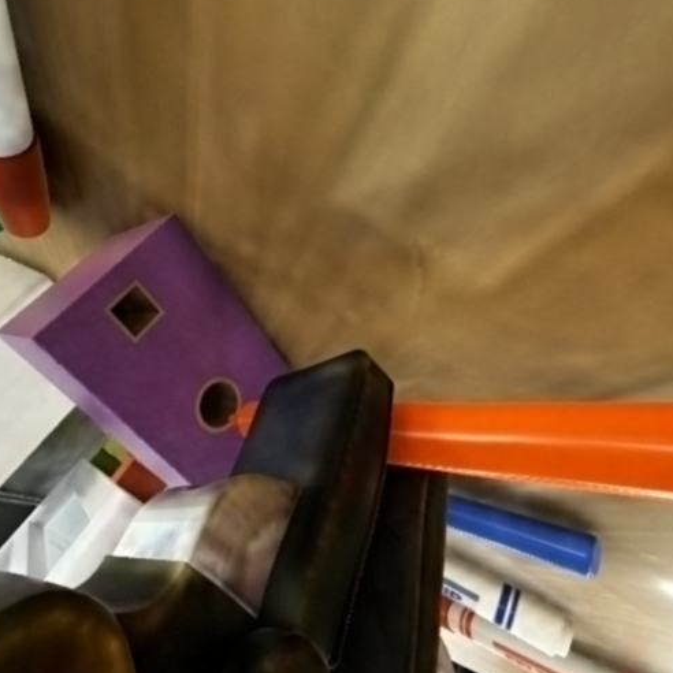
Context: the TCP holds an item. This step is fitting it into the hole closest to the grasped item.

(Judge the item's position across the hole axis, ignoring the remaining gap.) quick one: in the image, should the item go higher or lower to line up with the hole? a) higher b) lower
a
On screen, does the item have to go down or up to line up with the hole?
Up
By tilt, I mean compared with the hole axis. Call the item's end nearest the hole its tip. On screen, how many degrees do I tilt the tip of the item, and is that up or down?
7°, up
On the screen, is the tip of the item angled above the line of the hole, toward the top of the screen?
No
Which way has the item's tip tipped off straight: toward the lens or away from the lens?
Away from the lens, by 7°.
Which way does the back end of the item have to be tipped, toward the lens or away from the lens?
Away from the lens
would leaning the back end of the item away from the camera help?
yes
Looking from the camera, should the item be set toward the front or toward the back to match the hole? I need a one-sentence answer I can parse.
It should be set toward the front.
